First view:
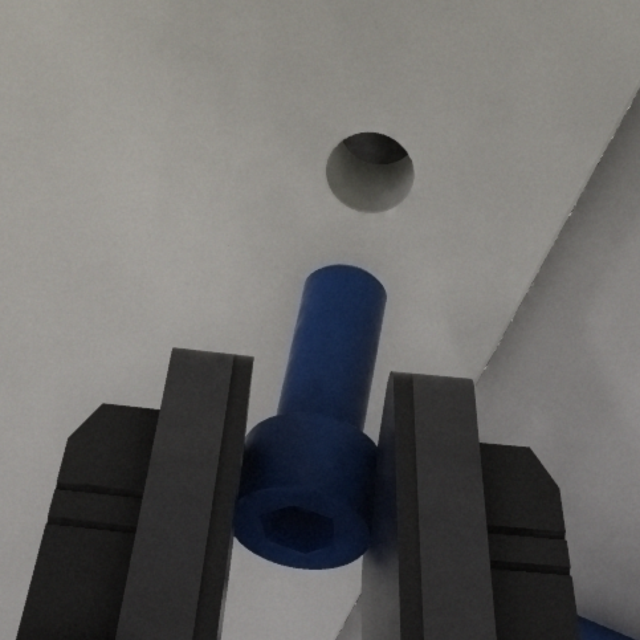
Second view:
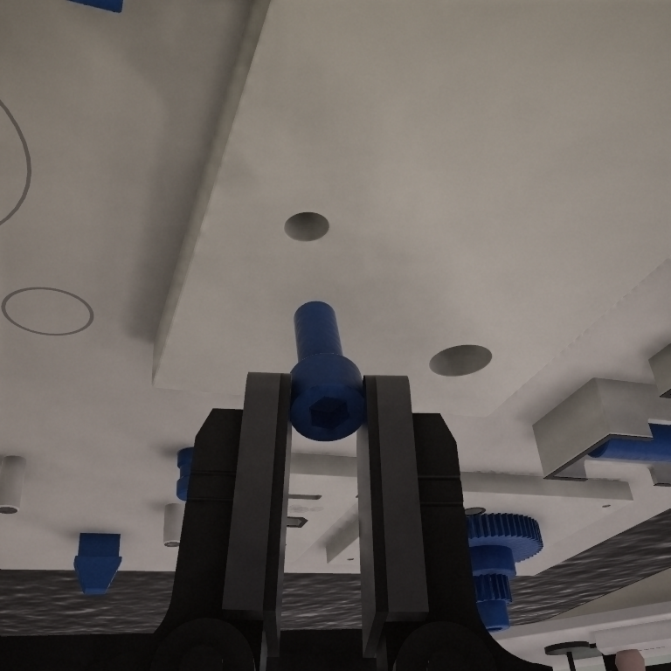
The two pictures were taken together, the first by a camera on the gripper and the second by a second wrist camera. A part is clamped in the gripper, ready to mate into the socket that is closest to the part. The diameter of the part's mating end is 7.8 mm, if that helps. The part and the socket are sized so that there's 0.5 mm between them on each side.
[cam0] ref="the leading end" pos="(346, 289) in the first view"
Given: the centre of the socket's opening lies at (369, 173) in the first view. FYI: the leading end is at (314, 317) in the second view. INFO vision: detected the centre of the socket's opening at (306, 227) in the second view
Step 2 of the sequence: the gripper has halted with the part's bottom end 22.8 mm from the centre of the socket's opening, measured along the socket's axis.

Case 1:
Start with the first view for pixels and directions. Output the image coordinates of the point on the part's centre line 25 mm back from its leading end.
(302, 513)
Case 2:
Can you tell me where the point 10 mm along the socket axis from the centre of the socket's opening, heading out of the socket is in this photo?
(361, 214)
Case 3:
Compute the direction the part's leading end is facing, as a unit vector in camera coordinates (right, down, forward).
[0.13, -0.72, 0.69]
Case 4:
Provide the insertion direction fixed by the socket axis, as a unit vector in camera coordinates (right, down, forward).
[0.07, -0.40, 0.91]
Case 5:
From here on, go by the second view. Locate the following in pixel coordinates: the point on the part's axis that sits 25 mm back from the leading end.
(327, 406)
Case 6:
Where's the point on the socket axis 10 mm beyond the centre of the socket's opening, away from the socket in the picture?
(309, 267)
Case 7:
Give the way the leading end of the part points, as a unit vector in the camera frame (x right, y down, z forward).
[-0.10, -0.58, 0.81]
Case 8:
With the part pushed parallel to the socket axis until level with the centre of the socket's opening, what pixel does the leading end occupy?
(307, 222)
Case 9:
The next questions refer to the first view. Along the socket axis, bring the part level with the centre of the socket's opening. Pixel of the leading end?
(367, 188)
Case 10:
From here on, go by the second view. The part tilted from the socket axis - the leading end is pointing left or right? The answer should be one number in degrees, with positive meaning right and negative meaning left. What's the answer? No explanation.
-2.2
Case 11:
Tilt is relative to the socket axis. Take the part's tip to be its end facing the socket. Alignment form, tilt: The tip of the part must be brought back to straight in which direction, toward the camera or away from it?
The tip must be brought back 22.4° toward the camera.
